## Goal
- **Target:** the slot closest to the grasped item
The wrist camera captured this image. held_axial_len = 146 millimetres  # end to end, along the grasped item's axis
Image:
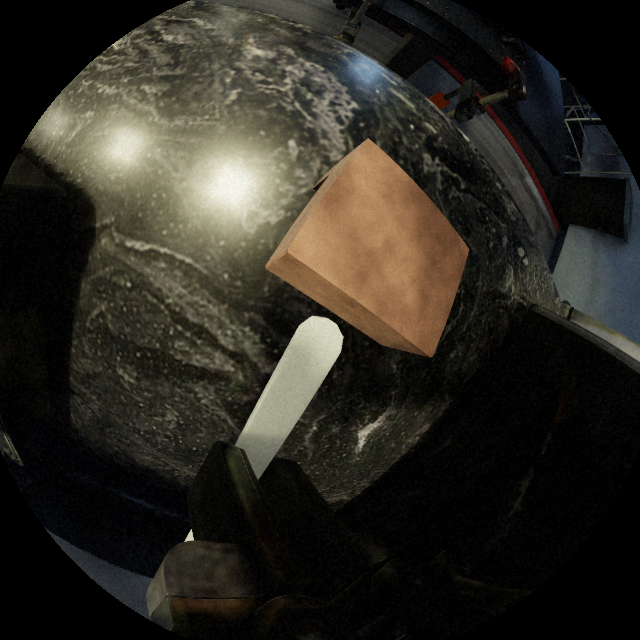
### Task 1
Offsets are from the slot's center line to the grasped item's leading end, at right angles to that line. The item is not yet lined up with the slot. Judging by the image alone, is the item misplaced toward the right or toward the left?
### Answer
Toward the left
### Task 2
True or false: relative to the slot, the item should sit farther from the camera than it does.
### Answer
True
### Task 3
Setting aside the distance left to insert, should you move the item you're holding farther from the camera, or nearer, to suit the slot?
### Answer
Farther
